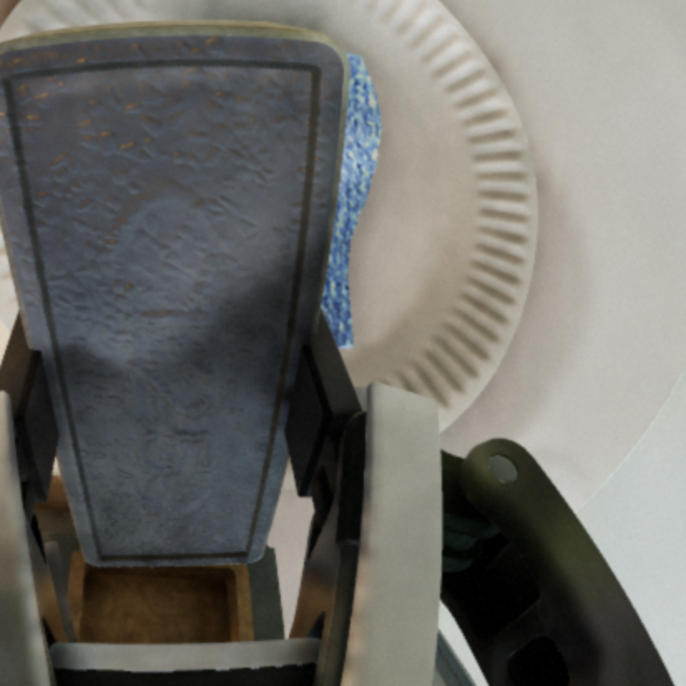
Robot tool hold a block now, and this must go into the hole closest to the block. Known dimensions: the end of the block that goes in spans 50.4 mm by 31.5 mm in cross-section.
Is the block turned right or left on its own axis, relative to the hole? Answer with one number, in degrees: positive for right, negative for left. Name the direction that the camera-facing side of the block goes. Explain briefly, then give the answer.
Across its leading end, its midline runs from [94, 524] to [250, 520]
Matched to the hole, that would run from [94, 523] to [250, 520]
So it's rolled about 0°
Final answer: 0
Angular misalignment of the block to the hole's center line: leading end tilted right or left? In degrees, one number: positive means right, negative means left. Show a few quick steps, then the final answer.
Leading end at [172, 522]
50 mm back along its center line: [171, 399]
If it were straight, that would be at [209, 405]
The difference has a component of 37.3 px left
At about 4.46 px/mm, that's 37.3 / 4.46 = 8.4 mm
Its tail end leans asin(8.4 / 50) = 10° that way, so its leading end points right
Final answer: +10
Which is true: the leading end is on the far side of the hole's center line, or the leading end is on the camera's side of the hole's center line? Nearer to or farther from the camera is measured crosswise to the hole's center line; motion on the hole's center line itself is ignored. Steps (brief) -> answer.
Leading end at [172, 522], hole at [161, 608]
Gap along the axis ≈ 24.3 mm
Pushed straight in, it lands at [160, 560]
Its miss has a component of 45.2 px away from the camera
Scale that way ≈ 2.71 px/mm
Offset = 45.2 / 2.71 = 16.7 mm
Final answer: Far side
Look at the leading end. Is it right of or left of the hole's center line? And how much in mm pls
Left, 5.6 mm
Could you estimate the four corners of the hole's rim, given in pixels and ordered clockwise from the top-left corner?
[85, 558], [234, 568], [241, 657], [77, 650]
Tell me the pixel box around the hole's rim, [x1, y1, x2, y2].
[77, 558, 241, 657]
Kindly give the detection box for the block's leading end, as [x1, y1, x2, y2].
[91, 479, 256, 569]
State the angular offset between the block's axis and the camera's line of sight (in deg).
33°
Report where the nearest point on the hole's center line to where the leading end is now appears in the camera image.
[174, 575]
